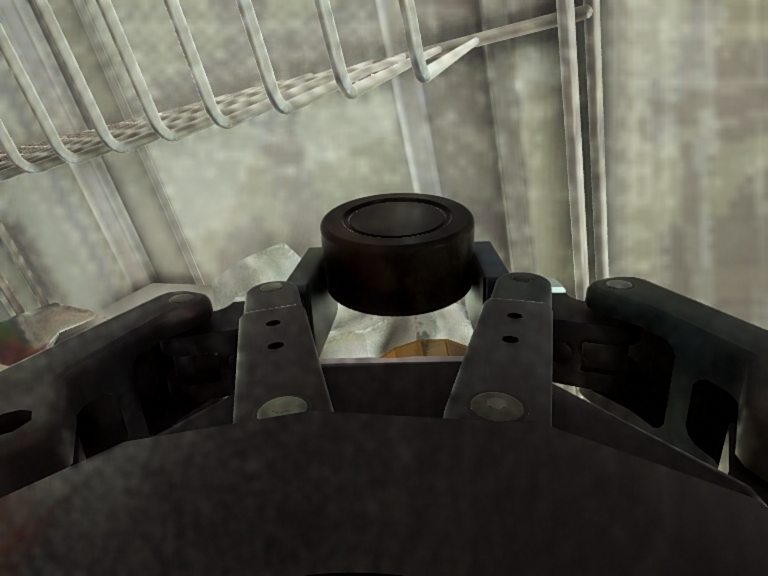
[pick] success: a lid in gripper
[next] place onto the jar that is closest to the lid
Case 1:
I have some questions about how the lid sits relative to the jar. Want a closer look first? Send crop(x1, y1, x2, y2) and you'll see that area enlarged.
crop(230, 200, 590, 560)
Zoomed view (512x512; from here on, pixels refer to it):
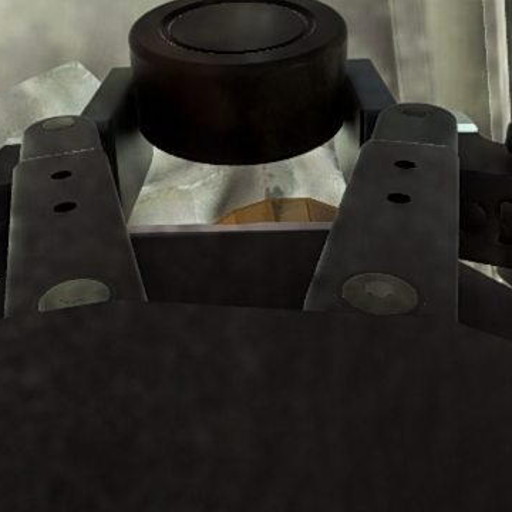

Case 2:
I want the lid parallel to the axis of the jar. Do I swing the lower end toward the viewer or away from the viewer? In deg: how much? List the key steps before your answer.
If it were straight, the lid would be seen about 66° from end-on
It's seen about 62° from end-on
Its top leans 66 - 62 = 4° toward the viewer, so its lower end points away from the viewer
=> toward, 4°

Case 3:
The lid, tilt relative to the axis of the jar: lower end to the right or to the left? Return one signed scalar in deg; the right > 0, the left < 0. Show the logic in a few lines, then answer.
Lower end at [240, 110]
10 mm back along its center line: [239, 67]
If it were straight, that would be at [230, 67]
The difference has a component of 8.4 px to the right
At about 4.89 px/mm, that's 8.4 / 4.89 = 1.7 mm
Its top leans asin(1.7 / 10) = 10° that way, so its lower end points to the left
=> -10

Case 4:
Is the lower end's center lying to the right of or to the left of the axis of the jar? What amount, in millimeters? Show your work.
Lower end at [240, 110], jar at [271, 242]
Gap along the axis ≈ 34.3 mm
Pushed straight on, it lands at [271, 242]
Its miss has a component of 0.2 px to the left
Scale that way ≈ 4.32 px/mm
Offset = 0.2 / 4.32 = 0.0 mm
=> 0.0 mm
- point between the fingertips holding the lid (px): [241, 104]
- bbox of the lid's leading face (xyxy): [137, 67, 345, 166]
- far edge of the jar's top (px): [261, 200]
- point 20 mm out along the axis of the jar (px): [254, 168]
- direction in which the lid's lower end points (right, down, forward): [0.04, 0.88, 0.48]
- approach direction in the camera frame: [0.22, 0.88, 0.42]
